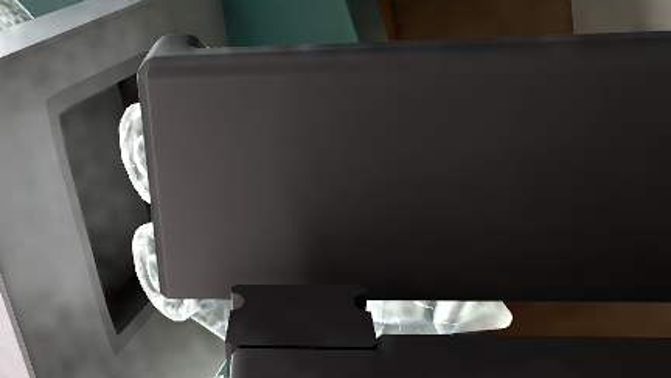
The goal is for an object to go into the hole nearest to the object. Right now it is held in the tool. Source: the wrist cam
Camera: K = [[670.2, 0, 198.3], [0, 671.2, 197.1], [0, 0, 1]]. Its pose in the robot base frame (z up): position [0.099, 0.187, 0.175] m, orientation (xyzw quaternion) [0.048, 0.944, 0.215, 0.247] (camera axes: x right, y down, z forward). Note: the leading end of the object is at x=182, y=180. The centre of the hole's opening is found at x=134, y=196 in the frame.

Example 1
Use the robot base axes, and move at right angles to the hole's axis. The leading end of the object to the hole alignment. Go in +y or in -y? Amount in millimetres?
+y, 1 mm

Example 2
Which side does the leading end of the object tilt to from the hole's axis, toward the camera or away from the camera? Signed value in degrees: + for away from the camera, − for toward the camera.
18.4

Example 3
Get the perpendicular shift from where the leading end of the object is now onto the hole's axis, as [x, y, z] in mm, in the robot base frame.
[0.0, 0.9, 7.7]

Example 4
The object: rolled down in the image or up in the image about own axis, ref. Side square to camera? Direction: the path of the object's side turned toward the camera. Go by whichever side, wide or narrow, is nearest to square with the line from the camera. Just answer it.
Down

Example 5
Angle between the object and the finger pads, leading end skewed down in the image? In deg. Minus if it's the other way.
0.9

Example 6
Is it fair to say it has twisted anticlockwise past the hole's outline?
No

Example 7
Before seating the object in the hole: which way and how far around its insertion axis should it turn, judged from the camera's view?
counterclockwise 2.9°

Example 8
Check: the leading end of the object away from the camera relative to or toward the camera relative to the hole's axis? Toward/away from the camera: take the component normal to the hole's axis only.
Away

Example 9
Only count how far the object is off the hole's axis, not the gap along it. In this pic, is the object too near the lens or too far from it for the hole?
Too far

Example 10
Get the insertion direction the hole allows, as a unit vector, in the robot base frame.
[1.00, -0.03, 0.00]

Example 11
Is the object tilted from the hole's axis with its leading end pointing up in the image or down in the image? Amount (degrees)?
Up, 13.9°
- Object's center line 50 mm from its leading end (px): x=361, y=253
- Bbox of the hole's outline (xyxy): [55, 61, 191, 339]
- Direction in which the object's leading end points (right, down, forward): [-0.65, -0.28, 0.70]
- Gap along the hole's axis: 9 mm
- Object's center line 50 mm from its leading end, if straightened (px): x=404, y=188
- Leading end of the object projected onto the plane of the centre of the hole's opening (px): x=150, y=179
